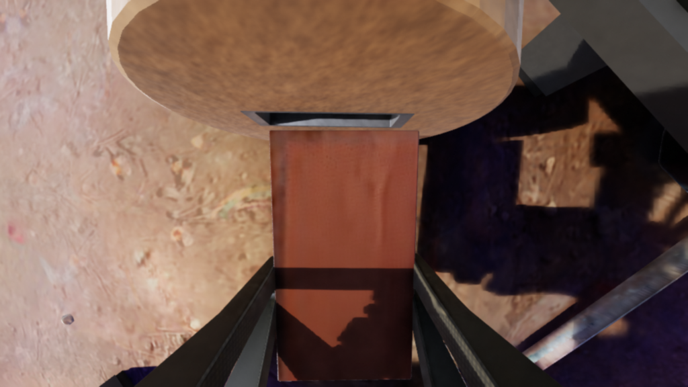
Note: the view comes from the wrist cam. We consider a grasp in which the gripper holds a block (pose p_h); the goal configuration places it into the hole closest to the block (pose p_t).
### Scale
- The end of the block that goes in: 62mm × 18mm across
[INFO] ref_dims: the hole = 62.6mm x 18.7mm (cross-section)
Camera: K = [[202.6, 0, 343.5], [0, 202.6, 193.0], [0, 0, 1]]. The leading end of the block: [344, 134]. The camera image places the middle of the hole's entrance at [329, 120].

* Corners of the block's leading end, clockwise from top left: [268, 129], [419, 129], [405, 137], [281, 137]
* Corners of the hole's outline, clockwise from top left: [254, 112], [401, 114], [391, 127], [270, 125]
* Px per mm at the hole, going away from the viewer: 0.7
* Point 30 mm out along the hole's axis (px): [328, 184]
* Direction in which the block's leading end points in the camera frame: [0.00, -1.00, -0.10]
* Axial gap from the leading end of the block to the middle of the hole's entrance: 7.3 mm
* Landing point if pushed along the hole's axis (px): [344, 117]

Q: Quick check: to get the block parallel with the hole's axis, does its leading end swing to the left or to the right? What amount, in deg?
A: Right, 1.1°

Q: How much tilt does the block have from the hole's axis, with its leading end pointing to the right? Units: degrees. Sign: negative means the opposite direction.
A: -1.1

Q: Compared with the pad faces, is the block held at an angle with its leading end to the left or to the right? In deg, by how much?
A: Right, 0.2°

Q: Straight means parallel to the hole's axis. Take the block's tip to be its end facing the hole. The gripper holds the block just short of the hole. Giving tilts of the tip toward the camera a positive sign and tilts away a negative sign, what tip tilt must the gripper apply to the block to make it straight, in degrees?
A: -2.7°

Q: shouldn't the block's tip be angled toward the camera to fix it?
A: no

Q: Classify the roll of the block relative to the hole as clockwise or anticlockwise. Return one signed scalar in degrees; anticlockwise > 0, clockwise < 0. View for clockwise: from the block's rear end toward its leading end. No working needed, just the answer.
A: -0.7

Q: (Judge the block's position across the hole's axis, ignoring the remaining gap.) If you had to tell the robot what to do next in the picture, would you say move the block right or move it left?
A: I'd say move it left.

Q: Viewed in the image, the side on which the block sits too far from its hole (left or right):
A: Right

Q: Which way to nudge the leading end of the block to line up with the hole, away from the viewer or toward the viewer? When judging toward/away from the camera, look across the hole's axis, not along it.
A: Away

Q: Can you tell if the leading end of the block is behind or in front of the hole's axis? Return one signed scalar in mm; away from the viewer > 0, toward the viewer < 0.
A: -4.5
